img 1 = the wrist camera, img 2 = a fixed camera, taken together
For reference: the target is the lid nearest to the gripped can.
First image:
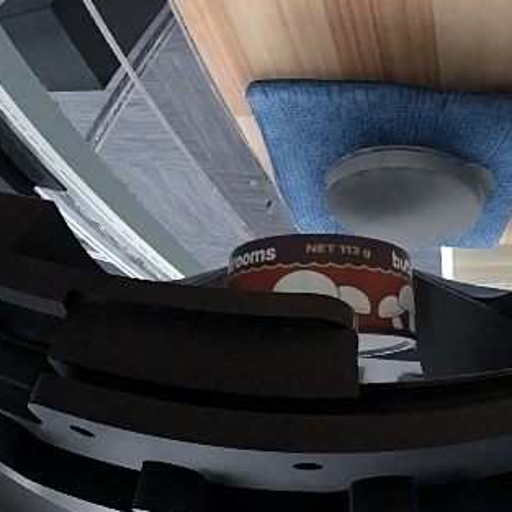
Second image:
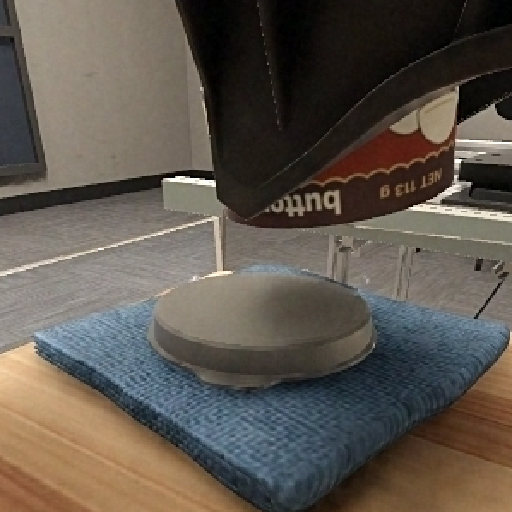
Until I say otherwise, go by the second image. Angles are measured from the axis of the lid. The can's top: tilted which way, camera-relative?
Toward the camera.

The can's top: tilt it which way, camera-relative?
Away from the camera.

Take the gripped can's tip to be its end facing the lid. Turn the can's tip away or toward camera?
toward

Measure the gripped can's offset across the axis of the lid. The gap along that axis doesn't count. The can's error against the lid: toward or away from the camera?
Away

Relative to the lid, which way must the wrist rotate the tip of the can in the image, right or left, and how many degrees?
Left, 9 degrees

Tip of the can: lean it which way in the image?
Left

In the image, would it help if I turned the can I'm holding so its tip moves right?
No

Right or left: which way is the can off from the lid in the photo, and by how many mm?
Right, 19.2 mm
